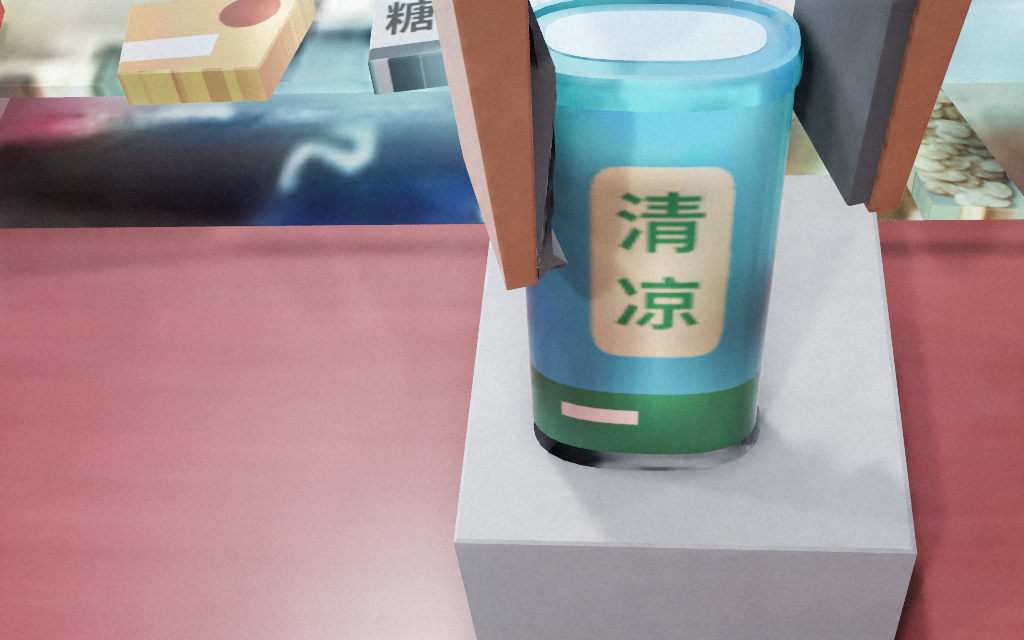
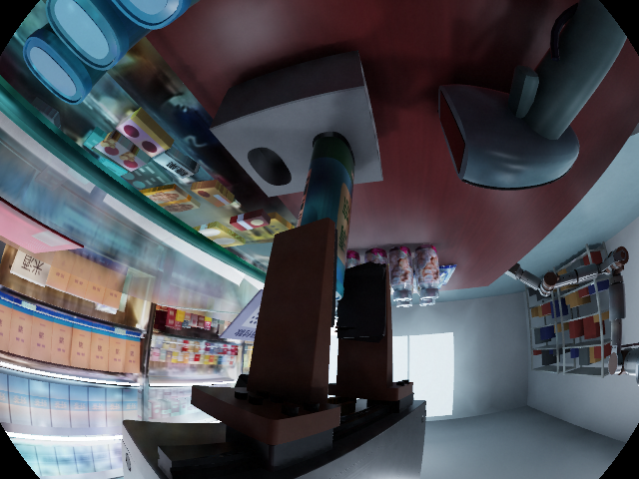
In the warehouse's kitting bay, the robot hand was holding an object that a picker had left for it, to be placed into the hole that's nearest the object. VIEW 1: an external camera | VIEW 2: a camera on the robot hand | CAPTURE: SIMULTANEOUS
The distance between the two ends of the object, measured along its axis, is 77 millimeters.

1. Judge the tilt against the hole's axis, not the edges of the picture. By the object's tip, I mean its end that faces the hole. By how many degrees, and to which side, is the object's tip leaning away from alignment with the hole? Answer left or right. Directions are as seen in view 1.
2 degrees, left
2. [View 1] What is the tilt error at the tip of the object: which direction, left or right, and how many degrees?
Left, 2°
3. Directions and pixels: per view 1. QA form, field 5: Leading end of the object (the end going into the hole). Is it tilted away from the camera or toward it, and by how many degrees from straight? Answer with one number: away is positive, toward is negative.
-5°
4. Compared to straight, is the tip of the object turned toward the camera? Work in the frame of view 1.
Yes
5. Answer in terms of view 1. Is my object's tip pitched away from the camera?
No.
